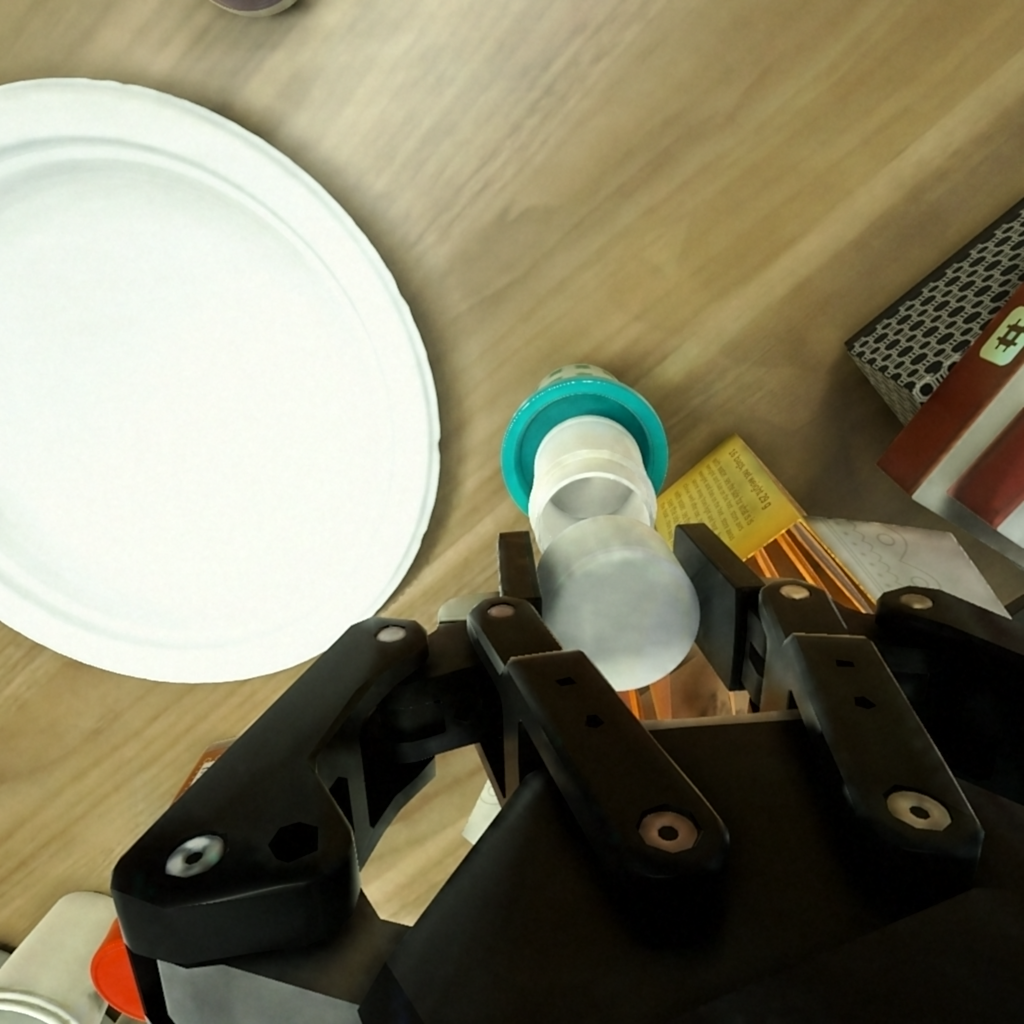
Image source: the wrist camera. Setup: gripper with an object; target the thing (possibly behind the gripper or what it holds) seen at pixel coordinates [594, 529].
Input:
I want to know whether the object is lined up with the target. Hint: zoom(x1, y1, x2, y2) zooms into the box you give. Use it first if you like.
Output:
zoom(470, 400, 780, 710)
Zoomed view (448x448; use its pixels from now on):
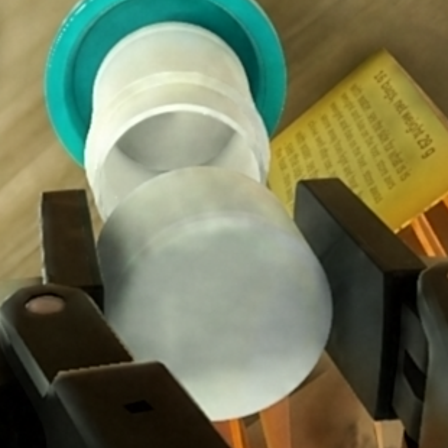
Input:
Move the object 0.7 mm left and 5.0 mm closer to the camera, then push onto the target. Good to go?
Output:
Not yet. Tilt the object's back end 7° left, pivoting on its leading end. Then make that move, and guide it straight on.
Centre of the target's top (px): (180, 186)
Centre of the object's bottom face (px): (195, 263)
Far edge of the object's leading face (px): (207, 352)
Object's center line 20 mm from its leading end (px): (222, 326)
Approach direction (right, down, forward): [0.05, -0.38, 0.92]
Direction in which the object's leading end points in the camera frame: [-0.07, -0.35, 0.93]
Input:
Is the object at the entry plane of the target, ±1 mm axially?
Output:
No
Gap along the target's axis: 18.7 mm
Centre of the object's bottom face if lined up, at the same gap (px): (186, 235)
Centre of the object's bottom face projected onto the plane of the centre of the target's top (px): (188, 212)
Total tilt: 7°
